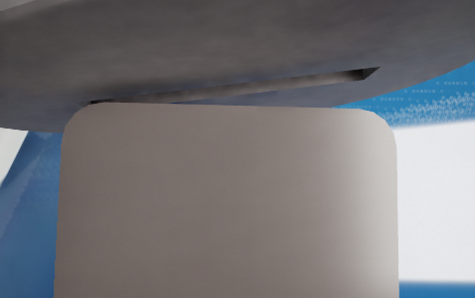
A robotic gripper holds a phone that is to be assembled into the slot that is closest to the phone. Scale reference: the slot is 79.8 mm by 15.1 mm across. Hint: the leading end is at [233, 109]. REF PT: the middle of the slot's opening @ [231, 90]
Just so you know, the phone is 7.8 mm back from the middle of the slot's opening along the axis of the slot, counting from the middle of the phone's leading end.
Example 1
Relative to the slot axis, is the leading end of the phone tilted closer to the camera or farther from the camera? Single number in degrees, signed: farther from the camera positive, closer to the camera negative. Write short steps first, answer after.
If it were straight, the phone would be seen about 80° from end-on
It's seen about 81° from end-on
Its back end leans 81 - 80 = 1° farther from the camera, so its leading end points closer to the camera
=> -1
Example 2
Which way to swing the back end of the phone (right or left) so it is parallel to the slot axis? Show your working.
Leading end at [233, 109]
30 mm back along its center line: [231, 235]
If it were straight, that would be at [250, 234]
The difference has a component of 18.8 px left
At about 4.26 px/mm, that's 18.8 / 4.26 = 4.4 mm
Its back end leans asin(4.4 / 30) = 8° that way, so its leading end points right
=> Right
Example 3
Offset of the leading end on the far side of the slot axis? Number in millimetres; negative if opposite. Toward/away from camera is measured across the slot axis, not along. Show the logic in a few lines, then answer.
Leading end at [233, 109], slot at [231, 90]
Gap along the axis ≈ 7.8 mm
Pushed straight in, it lands at [229, 77]
Its miss has a component of 12.7 px closer to the camera
Scale that way ≈ 0.85 px/mm
Offset = 12.7 / 0.85 = 14.9 mm
=> -14.9
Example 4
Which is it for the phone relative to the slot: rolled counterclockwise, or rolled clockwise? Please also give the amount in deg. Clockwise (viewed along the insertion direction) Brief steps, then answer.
Across its leading end, its midline runs from [90, 105] to [370, 112]
Matched to the slot, that would run from [91, 105] to [370, 112]
So it's rolled about 1° clockwise
=> 1 degree clockwise
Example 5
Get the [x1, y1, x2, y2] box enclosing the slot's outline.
[74, 66, 381, 112]
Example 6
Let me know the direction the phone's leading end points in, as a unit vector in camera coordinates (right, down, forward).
[0.01, -1.00, 0.09]
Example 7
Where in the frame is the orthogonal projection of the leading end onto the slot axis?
[235, 118]
